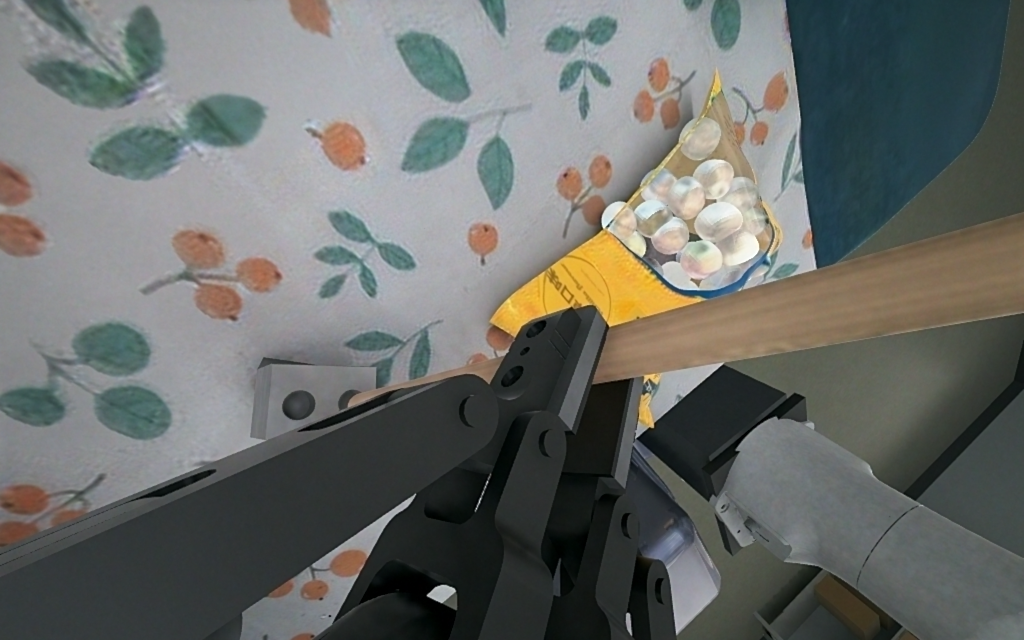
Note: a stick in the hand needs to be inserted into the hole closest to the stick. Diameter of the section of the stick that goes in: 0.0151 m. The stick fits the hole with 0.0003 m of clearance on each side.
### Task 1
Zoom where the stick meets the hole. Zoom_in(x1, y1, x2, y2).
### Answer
zoom_in(290, 360, 390, 460)
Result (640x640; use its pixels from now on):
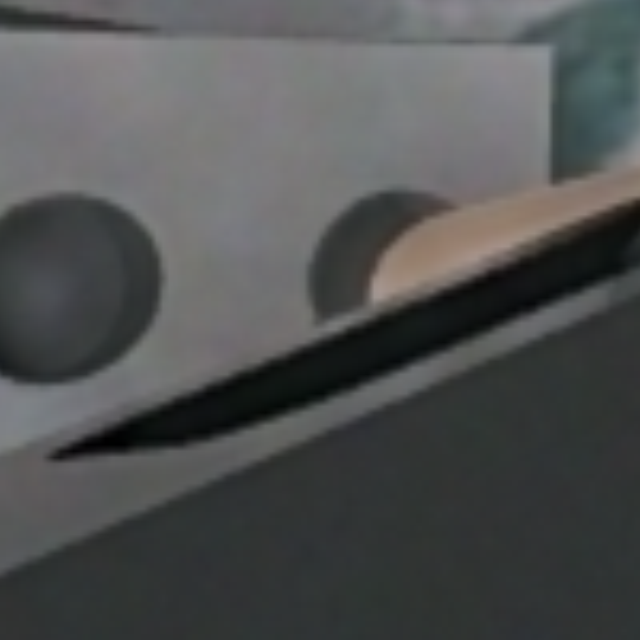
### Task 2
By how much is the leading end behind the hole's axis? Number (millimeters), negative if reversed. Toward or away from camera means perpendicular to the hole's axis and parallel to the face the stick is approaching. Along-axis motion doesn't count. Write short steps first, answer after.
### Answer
Leading end at (452, 301), hole at (398, 275)
Gap along the axis ≈ 15.3 mm
Pushed straight in, it lands at (382, 304)
Its miss has a component of 15.5 px toward the viewer
Scale that way ≈ 11.24 px/mm
Offset = 15.5 / 11.24 = 1.4 mm
Answer: -1.4
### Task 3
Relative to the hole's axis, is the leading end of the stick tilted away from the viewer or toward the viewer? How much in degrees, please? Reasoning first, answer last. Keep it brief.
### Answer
If it were straight, the stick would be seen about 23° from end-on
It's seen about 25° from end-on
Its back end leans 25 - 23 = 2° away from the viewer, so its leading end points toward the viewer
Answer: toward, 2 degrees
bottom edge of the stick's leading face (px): (453, 392)
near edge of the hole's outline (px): (307, 279)
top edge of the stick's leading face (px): (452, 212)
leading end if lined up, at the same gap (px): (469, 270)
